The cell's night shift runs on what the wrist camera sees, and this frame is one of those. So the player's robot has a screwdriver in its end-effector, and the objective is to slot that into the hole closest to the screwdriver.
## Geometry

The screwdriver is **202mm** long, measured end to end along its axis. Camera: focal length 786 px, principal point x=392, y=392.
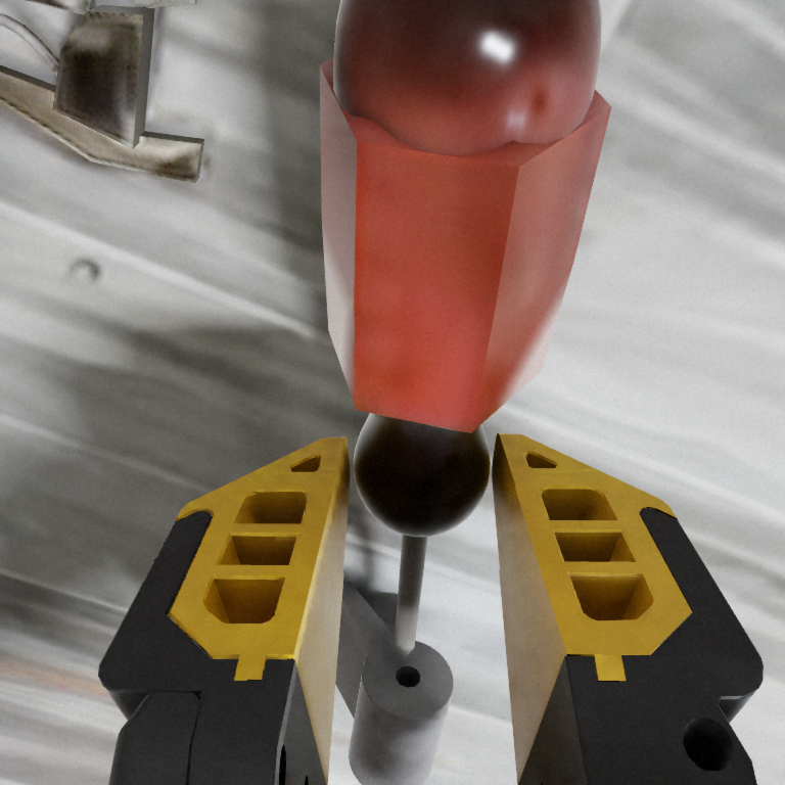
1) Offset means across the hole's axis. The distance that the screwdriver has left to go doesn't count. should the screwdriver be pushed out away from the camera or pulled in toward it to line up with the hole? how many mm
pulled in toward the camera, 6.2 mm

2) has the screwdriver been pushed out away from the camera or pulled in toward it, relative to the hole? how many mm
pushed out away from the camera, 6.2 mm

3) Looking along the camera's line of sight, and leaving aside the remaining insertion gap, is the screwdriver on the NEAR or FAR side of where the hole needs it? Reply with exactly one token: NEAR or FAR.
FAR

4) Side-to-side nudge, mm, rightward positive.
2.9 mm

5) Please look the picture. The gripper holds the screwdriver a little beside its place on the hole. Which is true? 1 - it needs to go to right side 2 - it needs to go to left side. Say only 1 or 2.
1

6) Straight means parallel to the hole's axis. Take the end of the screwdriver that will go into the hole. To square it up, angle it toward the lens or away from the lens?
Toward the lens

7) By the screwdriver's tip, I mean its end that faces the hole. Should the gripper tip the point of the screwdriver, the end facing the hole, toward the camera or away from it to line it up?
Toward the camera

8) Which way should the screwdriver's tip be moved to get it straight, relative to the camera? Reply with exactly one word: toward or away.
toward

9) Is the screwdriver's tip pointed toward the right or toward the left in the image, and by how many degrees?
Toward the right, 2.0°
